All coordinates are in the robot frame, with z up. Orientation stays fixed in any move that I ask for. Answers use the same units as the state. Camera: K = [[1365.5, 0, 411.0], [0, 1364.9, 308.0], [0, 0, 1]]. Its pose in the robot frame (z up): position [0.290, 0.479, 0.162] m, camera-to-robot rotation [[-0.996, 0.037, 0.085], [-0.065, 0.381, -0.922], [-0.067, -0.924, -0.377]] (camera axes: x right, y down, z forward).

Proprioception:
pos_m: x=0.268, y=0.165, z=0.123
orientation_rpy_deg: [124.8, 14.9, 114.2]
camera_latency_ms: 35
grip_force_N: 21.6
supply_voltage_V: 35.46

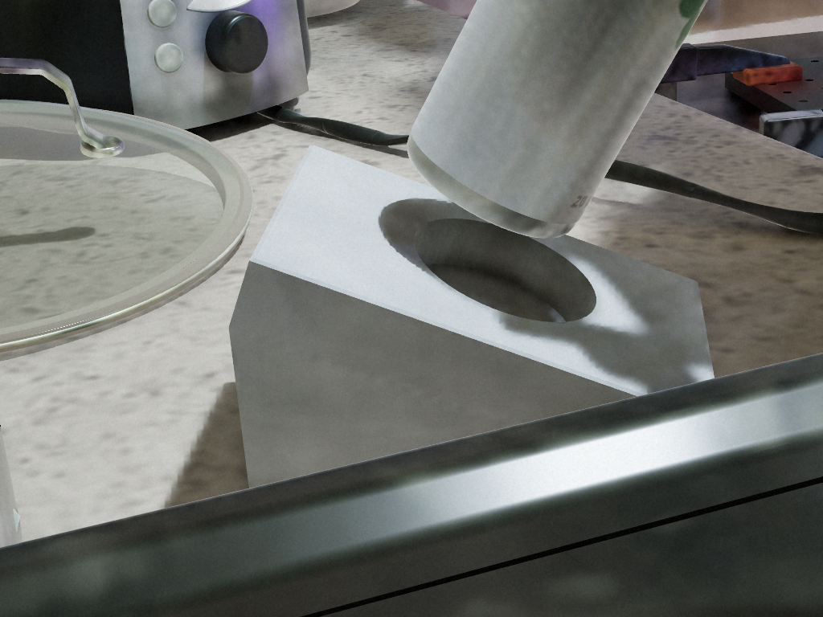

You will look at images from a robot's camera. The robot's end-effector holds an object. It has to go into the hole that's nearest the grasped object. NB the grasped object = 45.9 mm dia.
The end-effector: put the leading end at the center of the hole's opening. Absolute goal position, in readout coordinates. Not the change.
x=0.264, y=0.171, z=0.106
